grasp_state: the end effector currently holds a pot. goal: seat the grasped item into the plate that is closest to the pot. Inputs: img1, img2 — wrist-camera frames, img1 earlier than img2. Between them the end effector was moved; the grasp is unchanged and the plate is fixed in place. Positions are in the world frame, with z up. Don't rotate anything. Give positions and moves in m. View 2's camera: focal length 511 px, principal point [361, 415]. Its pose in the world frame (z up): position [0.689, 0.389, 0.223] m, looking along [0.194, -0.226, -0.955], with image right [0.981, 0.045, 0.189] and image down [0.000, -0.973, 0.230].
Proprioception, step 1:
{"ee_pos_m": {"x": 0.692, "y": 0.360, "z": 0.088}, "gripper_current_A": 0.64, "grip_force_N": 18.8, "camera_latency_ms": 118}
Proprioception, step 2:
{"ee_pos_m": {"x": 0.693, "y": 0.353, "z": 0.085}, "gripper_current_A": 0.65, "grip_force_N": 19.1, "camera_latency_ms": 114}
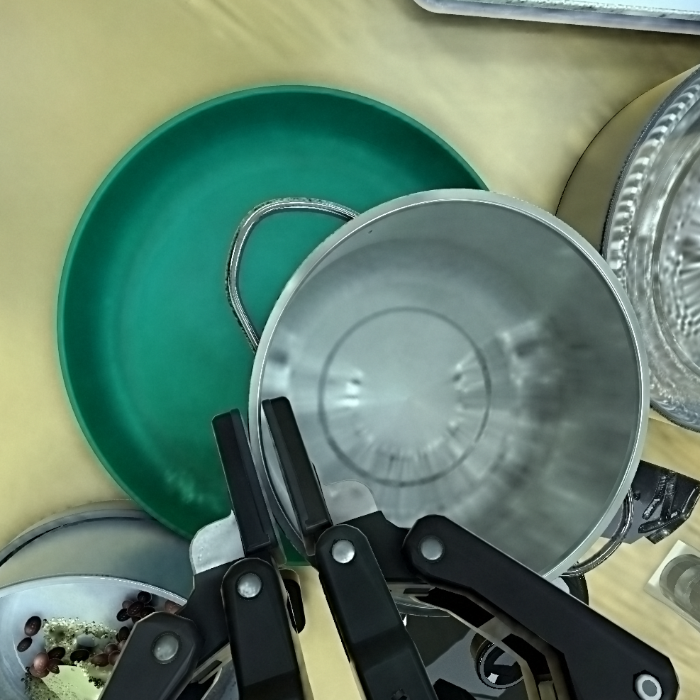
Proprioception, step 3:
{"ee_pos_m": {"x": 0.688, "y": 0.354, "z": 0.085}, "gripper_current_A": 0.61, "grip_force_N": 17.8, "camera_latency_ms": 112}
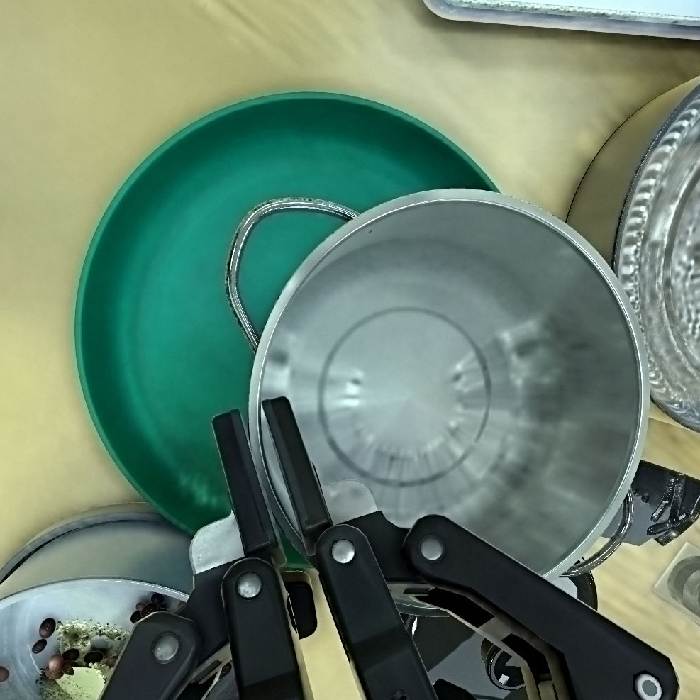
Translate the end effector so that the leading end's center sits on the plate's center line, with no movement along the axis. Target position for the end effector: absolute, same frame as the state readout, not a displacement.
{"x": 0.660, "y": 0.368, "z": 0.085}
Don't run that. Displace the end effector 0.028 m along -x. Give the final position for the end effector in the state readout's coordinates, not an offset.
{"x": 0.660, "y": 0.354, "z": 0.085}
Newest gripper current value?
0.61 A
